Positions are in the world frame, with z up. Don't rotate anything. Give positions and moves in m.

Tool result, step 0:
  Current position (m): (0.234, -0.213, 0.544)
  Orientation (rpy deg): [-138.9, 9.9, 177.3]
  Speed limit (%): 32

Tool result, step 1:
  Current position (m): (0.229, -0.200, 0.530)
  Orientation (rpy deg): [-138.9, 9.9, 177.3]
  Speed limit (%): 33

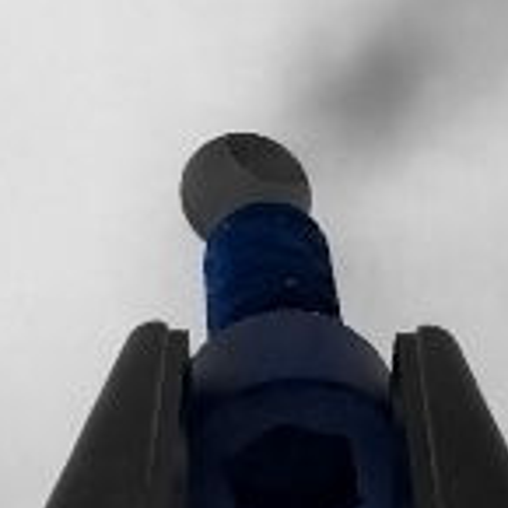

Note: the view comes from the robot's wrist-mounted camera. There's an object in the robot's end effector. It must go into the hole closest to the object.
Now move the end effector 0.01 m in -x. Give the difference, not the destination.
(-0.010, 0.000, 0.000)
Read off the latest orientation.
[-138.9, 9.9, 177.3]
